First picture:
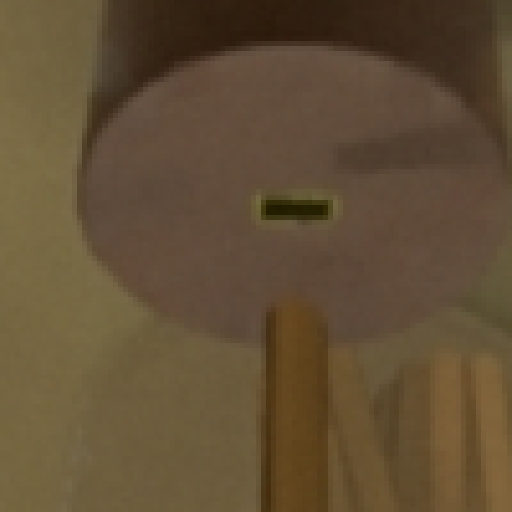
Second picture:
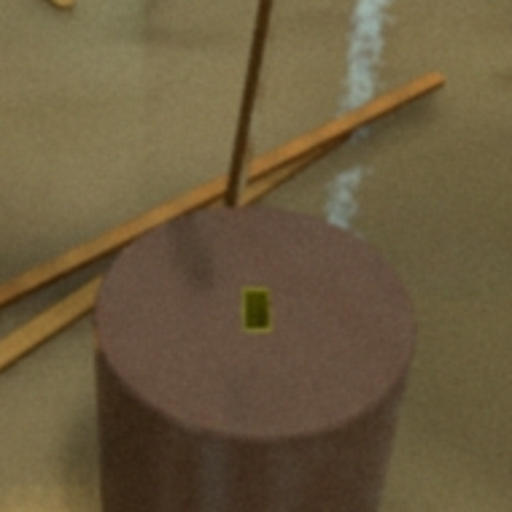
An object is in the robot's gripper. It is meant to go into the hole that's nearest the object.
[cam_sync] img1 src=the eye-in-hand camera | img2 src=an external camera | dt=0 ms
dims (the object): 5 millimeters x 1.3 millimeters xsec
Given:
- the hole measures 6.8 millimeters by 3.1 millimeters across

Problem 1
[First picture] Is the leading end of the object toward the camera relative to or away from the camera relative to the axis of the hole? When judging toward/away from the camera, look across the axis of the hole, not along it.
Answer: Toward
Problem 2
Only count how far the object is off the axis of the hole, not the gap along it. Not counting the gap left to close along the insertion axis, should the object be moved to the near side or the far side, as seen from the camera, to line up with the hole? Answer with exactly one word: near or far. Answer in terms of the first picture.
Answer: far
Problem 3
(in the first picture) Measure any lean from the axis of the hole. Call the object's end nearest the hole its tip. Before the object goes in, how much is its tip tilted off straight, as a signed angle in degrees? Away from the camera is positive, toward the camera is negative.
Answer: -5.2°
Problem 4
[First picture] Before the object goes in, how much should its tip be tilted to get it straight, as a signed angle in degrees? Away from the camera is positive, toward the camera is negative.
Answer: +5.2°
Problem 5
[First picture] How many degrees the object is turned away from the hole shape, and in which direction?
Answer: 17.7° clockwise
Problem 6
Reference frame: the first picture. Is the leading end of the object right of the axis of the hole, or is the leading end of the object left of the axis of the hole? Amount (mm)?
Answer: 0.2 mm right
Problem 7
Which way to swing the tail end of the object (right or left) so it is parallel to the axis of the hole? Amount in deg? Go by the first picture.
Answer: 0.2 deg left
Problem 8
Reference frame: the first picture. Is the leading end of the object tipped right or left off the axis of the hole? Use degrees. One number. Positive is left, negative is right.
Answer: 0.2
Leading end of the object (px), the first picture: (296, 304)
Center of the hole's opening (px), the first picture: (295, 209)
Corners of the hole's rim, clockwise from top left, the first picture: (258, 196), (332, 198), (331, 221), (258, 220)
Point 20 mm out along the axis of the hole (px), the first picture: (292, 354)
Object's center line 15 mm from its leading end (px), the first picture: (294, 438)
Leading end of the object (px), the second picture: (233, 203)
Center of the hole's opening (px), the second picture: (256, 309)
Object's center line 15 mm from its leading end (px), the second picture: (252, 98)
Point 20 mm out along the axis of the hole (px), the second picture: (267, 187)
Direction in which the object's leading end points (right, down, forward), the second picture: [-0.17, 0.75, 0.64]
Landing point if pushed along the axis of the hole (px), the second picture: (227, 307)
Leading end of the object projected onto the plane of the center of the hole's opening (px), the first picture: (298, 180)
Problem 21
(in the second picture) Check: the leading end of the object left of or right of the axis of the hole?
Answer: Left
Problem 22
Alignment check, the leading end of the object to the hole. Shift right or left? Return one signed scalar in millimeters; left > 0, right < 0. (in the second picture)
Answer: -3.7
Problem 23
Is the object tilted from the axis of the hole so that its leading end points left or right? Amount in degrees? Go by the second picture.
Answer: 5.2 deg left
